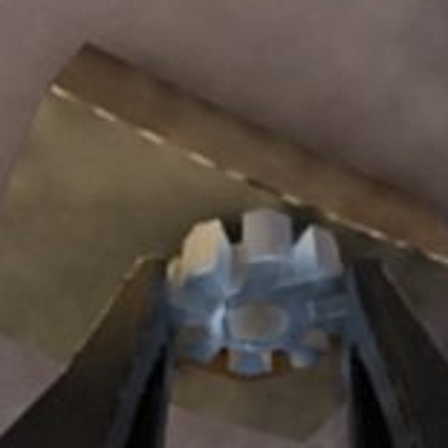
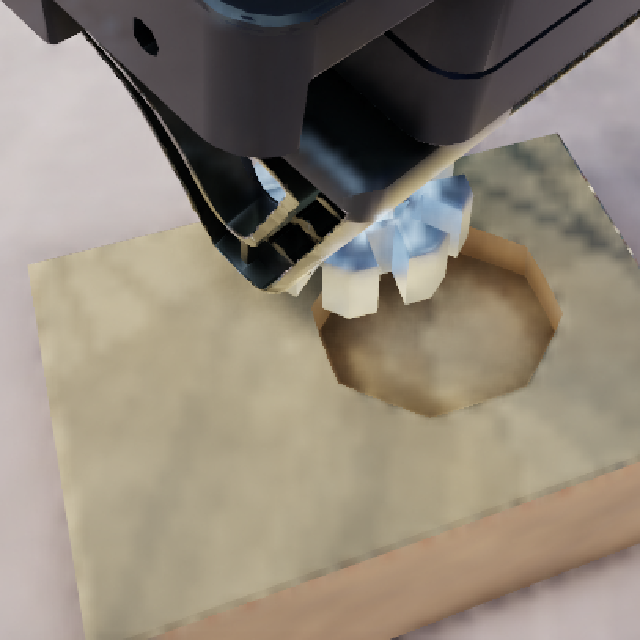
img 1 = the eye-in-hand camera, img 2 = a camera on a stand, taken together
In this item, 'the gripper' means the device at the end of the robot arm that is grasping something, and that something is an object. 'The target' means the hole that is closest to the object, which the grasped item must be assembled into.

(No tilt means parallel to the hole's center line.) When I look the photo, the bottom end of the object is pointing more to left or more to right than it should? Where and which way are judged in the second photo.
left

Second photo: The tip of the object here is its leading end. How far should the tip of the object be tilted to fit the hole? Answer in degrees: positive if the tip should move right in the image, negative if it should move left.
+5°

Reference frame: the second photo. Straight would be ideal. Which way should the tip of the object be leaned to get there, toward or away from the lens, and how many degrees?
Toward the lens, 5°

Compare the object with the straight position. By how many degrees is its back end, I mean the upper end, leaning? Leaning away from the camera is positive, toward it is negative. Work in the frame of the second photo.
-5°

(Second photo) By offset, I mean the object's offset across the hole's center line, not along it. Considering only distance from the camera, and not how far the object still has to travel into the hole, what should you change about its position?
Move it closer to the camera

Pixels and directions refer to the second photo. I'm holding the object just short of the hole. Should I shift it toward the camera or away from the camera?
I should shift it toward the camera.

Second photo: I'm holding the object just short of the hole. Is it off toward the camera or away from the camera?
It's off away from the camera.

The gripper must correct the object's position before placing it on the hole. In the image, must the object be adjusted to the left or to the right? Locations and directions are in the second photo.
To the right

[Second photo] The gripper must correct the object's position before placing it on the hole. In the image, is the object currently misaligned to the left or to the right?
To the left
